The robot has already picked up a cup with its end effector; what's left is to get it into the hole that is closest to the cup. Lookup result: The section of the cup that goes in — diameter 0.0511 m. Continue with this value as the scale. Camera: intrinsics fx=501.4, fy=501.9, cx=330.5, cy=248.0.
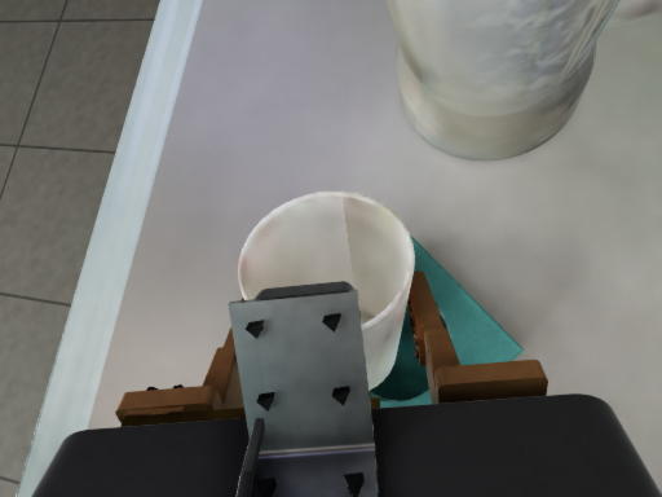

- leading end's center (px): [349, 349]
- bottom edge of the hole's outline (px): [391, 402]
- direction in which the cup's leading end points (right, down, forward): [0.14, 0.57, 0.81]
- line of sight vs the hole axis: 8°
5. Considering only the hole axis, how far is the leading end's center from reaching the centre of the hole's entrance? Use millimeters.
Can't tell exactly from nearly end-on: about 0 to 20 mm. A side view would settle it.
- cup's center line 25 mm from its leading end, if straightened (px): [337, 344]
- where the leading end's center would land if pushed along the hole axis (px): [352, 350]
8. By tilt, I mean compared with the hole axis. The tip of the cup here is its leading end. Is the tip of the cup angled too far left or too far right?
Too far left
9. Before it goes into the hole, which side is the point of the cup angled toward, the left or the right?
It's angled toward the left.
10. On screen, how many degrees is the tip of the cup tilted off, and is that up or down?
20°, down
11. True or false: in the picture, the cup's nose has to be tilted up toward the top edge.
True
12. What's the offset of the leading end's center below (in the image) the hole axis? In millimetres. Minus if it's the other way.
4.7
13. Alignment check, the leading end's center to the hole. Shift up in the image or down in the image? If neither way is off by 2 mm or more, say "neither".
up
